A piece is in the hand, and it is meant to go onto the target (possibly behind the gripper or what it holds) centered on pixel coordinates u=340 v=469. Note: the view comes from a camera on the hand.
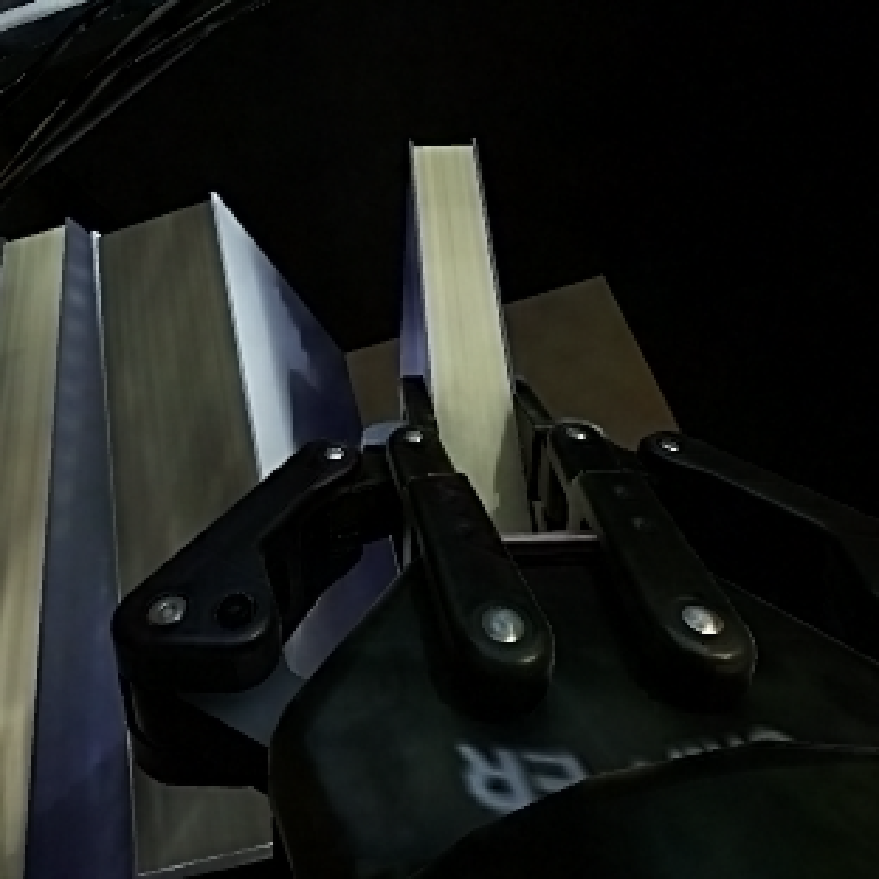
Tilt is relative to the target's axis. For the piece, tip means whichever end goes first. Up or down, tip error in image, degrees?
Up 14°
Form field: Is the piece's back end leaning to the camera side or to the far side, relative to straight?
The back end leans 7° to the far side.
